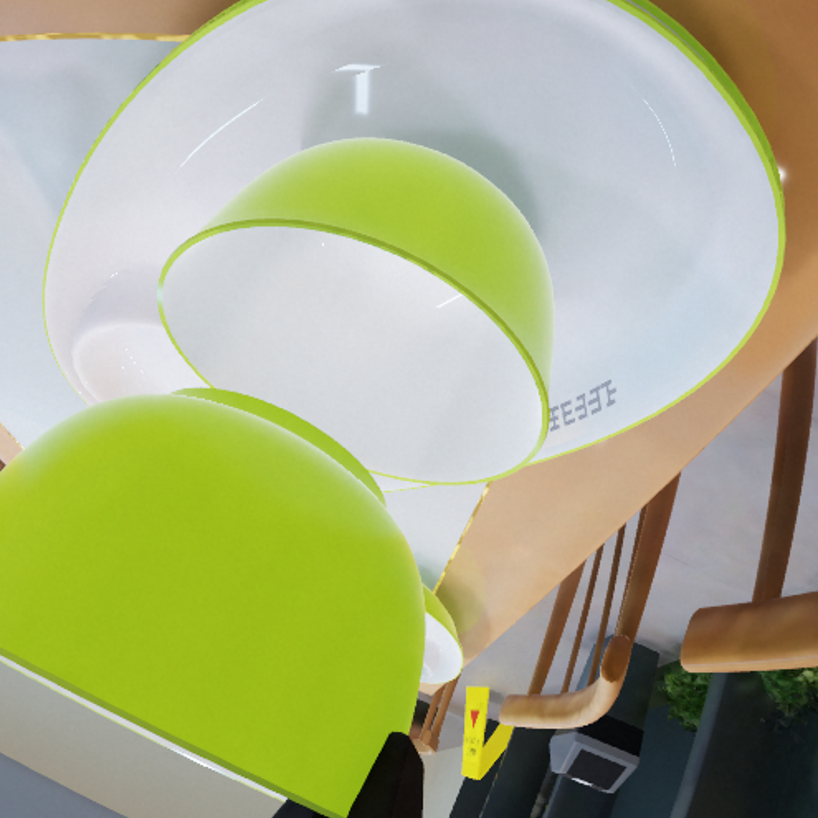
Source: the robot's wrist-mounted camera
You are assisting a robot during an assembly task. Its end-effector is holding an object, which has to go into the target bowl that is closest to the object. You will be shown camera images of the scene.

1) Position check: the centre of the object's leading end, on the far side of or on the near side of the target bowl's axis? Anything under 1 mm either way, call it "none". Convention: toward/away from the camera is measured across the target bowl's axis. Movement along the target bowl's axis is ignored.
near side

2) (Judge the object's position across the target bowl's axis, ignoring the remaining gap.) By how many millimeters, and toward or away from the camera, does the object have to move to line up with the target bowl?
14.0 mm away from the camera.

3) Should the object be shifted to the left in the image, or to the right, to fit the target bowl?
It should be shifted to the right.

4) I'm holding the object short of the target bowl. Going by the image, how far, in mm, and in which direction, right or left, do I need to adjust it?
6.9 mm, right

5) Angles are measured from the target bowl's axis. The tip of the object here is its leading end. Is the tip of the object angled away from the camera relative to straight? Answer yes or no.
yes

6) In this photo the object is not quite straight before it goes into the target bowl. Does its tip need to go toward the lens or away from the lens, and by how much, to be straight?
Toward the lens, 4°

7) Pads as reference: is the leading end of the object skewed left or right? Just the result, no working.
right

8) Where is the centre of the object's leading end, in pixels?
(267, 471)

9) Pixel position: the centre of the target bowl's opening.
(343, 375)

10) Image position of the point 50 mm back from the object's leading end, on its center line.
(167, 662)

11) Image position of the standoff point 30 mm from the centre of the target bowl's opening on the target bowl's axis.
(300, 466)

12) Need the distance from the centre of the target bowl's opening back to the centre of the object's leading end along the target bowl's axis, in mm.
40.5 mm

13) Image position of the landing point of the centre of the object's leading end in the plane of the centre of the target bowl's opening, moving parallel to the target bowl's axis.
(331, 339)

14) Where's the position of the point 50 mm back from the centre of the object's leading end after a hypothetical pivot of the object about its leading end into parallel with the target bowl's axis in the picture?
(176, 668)
